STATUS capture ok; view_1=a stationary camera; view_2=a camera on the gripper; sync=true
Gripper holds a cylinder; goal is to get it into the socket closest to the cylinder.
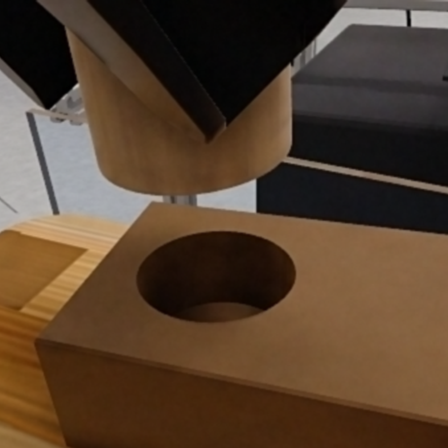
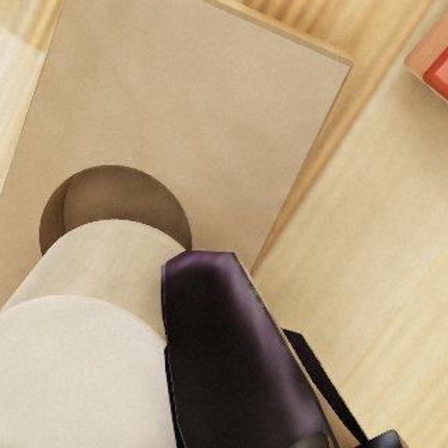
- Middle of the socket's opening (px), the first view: (215, 272)
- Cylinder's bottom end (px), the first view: (194, 150)
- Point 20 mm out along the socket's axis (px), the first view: (209, 169)
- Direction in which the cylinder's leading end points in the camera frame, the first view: [0.11, 0.77, 0.63]
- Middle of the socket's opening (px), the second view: (114, 242)
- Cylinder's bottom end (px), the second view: (121, 305)
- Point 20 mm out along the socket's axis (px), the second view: (89, 277)
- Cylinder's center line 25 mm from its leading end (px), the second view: (84, 381)
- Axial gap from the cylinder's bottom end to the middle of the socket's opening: 26.1 mm
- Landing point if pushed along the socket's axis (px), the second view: (148, 256)
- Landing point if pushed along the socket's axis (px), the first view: (205, 294)
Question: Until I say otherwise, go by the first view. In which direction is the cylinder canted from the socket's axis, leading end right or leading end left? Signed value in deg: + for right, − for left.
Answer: 3
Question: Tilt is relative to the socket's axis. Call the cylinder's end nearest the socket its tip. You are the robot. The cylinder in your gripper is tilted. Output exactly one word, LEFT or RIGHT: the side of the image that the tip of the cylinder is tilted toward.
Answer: RIGHT
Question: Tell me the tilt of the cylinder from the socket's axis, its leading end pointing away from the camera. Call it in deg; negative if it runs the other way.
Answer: 0
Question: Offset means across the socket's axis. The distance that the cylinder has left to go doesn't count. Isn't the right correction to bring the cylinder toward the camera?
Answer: No
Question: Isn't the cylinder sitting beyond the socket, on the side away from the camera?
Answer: No
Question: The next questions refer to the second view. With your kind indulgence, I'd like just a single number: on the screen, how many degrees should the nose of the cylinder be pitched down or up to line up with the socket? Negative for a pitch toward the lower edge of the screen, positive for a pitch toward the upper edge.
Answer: -3°
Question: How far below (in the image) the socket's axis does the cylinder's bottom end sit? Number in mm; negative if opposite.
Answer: 2.2
